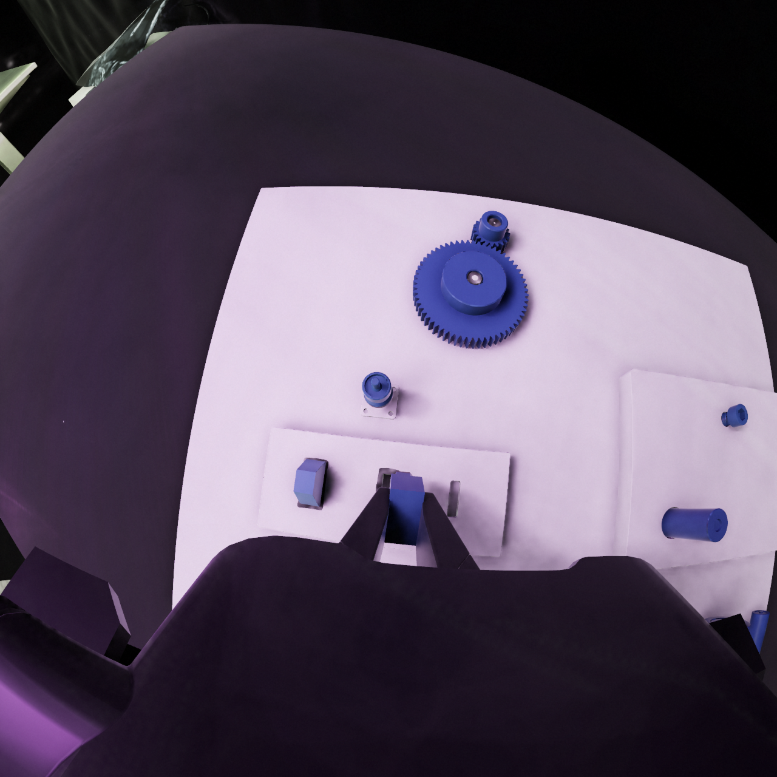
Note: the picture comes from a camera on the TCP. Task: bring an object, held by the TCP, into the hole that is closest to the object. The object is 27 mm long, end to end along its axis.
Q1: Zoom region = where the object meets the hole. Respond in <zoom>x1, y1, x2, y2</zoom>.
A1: <zoom>350, 430, 450, 530</zoom>
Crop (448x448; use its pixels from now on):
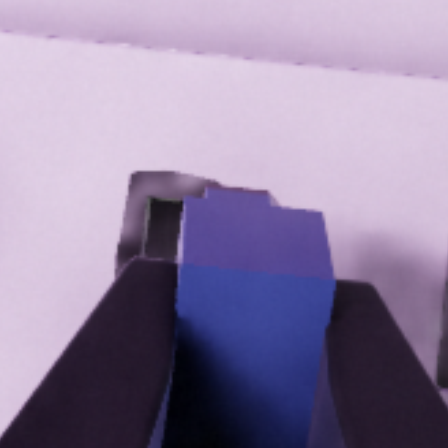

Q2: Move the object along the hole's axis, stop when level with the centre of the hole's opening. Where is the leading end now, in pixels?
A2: (237, 271)

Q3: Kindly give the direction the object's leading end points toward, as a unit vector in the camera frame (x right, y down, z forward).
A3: [0.02, -0.11, 0.99]

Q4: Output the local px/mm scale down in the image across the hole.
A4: 9.7

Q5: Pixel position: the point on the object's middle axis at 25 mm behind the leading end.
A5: (240, 386)

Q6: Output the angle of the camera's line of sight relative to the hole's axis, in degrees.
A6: 2°

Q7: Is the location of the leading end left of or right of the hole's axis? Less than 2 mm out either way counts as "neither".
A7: right

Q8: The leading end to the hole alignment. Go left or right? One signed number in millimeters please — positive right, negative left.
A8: -5.5

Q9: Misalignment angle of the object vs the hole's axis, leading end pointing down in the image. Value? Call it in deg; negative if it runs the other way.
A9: -21

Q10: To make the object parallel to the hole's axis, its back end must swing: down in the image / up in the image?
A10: up

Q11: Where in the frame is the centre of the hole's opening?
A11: (183, 287)

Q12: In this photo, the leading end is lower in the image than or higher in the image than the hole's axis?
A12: higher

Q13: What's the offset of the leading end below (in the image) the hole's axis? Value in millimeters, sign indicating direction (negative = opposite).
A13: -1.7
